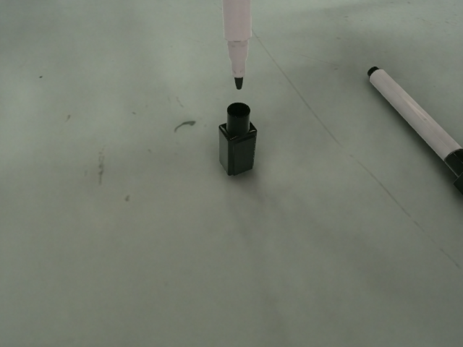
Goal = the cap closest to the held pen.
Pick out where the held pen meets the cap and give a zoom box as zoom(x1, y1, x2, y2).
zoom(160, 0, 320, 160)
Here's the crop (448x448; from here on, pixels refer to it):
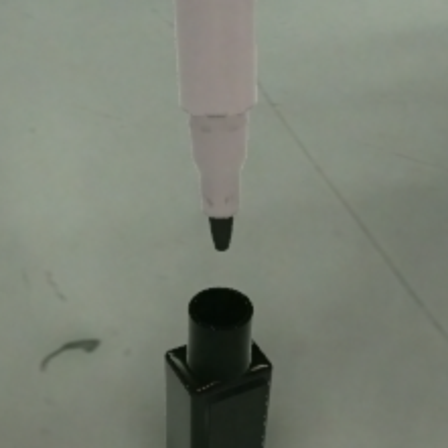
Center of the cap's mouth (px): (220, 307)
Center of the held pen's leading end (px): (222, 249)
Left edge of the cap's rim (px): (194, 306)
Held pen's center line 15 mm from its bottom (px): (218, 132)
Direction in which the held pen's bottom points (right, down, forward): [0.04, 0.77, 0.63]
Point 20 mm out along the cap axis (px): (226, 182)

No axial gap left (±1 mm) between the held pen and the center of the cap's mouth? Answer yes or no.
No
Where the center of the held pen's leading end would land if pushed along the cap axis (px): (219, 307)

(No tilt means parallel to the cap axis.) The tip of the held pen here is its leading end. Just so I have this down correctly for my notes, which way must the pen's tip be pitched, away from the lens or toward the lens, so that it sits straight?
Away

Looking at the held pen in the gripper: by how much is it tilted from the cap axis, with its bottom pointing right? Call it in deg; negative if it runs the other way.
+4

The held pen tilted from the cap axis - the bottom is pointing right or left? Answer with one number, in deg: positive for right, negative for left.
+4
